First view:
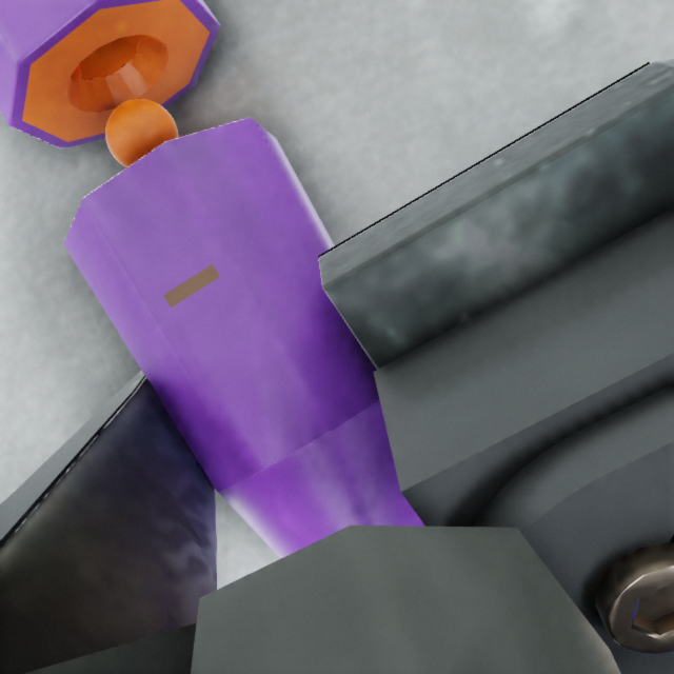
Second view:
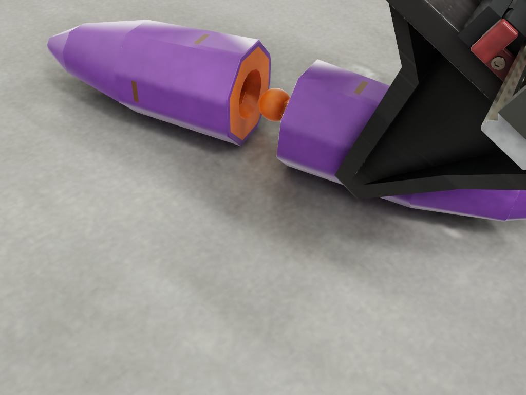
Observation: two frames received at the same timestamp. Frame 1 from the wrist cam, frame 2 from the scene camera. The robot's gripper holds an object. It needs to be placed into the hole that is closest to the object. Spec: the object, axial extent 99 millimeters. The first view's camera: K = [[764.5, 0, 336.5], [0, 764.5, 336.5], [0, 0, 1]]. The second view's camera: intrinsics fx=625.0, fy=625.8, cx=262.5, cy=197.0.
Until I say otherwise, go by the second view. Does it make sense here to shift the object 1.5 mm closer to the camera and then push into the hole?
No. That move goes the wrong way. Swing the object's back end 4° up in the image, pivoting on its leading end. Shift the object 1.5 mm farther from the camera. Then push it straight in.
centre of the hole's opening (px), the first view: (118, 74)
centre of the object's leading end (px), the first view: (124, 105)
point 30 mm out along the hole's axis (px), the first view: (217, 232)
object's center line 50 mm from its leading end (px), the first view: (286, 384)
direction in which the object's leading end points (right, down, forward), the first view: [-0.50, -0.86, 0.05]
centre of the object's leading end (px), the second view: (260, 99)
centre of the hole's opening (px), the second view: (250, 94)
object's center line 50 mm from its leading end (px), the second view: (402, 149)
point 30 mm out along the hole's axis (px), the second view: (333, 116)
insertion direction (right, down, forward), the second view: [-0.91, -0.29, 0.31]
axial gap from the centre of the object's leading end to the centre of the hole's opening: 4.9 mm
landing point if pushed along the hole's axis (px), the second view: (247, 96)
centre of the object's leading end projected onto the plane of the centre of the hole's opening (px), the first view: (109, 80)

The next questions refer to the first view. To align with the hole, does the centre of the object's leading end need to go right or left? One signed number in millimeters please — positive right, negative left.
1.7

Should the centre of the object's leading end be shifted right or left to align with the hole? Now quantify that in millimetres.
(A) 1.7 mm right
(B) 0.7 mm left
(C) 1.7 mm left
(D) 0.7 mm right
A
